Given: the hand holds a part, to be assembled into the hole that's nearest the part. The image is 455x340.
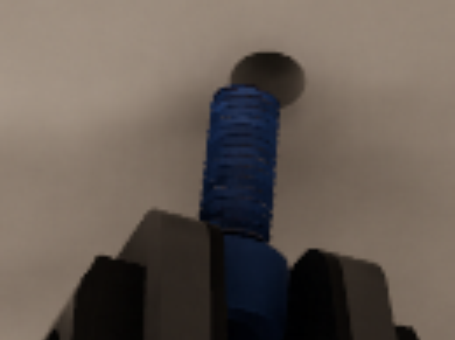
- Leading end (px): (245, 100)
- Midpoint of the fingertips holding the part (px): (231, 338)
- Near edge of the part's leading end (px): (244, 80)
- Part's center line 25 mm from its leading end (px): (228, 299)
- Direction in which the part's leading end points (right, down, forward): [0.14, -0.79, 0.60]
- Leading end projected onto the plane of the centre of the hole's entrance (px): (245, 84)
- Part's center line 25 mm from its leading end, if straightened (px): (246, 259)
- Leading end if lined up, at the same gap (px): (268, 98)
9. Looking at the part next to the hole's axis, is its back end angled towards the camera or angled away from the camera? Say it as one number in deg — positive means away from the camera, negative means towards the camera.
+17
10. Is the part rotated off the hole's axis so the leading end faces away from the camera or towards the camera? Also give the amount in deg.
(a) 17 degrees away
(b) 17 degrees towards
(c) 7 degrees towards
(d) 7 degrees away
b
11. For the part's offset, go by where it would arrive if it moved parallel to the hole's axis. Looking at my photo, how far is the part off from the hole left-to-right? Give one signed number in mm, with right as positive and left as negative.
-2.6 mm
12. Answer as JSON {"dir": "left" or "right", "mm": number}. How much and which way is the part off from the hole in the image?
{"dir": "left", "mm": 2.6}
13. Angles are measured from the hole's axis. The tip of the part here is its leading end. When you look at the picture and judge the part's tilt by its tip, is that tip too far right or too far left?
The tip is too far right.
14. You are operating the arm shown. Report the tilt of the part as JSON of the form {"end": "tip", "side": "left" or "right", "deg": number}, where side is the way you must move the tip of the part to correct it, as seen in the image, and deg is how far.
{"end": "tip", "side": "left", "deg": 5}
